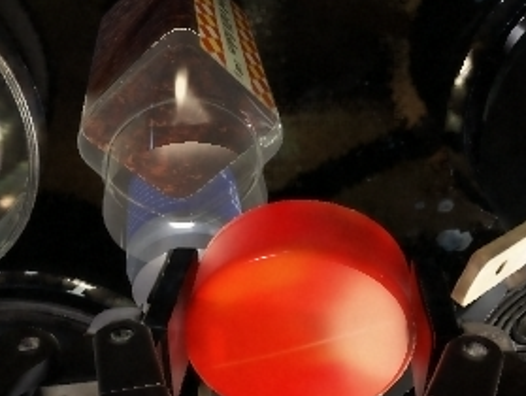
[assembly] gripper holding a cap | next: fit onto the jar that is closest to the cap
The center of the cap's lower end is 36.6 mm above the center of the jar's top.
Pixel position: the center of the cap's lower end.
[303, 290]

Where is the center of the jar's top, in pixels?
[185, 211]

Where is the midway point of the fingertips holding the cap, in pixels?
[303, 280]

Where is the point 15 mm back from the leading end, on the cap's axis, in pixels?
[301, 327]

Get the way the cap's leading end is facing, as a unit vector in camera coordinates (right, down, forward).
[0.06, -0.47, 0.88]

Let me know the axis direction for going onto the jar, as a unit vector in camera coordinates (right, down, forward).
[-0.18, -0.64, 0.74]

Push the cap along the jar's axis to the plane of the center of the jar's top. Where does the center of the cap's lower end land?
[278, 200]

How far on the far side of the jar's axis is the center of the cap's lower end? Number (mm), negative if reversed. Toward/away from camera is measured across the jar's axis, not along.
+3

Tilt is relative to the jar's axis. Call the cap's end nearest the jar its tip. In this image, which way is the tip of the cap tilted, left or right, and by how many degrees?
Right, 13 degrees

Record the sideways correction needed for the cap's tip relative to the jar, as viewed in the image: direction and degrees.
Left, 13°

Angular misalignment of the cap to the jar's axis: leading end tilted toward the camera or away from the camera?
away

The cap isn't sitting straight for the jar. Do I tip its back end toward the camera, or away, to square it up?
Away
